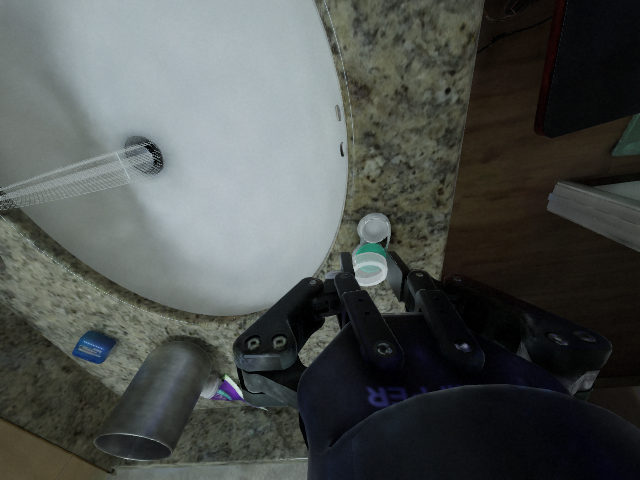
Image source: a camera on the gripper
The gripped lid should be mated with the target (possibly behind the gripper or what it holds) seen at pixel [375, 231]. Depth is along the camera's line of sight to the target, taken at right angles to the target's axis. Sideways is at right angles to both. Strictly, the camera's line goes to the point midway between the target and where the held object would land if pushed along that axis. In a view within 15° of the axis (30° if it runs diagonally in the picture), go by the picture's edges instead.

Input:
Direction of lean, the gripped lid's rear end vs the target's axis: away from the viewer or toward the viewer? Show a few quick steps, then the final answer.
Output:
If it were straight, the gripped lid would be seen about 39° from end-on
It's seen about 49° from end-on
Its rear end leans 49 - 39 = 10° away from the viewer, so its leading end points toward the viewer
So: away

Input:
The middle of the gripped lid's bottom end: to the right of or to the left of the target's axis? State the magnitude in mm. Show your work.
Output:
Leading end at [366, 266], target at [375, 231]
Gap along the axis ≈ 43.9 mm
Pushed straight on, it lands at [358, 238]
Its miss has a component of 18.0 px to the left
Scale that way ≈ 1.07 px/mm
Offset = 18.0 / 1.07 = 16.8 mm
So: 16.8 mm left

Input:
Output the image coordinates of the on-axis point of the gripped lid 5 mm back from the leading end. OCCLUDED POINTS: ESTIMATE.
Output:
[367, 271]

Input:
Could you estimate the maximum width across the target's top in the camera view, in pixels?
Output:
29

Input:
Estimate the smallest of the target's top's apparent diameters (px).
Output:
24

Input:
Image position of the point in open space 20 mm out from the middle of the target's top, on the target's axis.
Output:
[379, 241]

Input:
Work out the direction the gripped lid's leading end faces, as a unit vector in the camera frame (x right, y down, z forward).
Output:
[0.00, -0.66, 0.75]

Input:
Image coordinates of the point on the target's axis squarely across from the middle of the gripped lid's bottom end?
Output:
[386, 257]

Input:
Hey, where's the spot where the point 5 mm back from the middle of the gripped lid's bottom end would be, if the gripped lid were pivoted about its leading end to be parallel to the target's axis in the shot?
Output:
[367, 270]
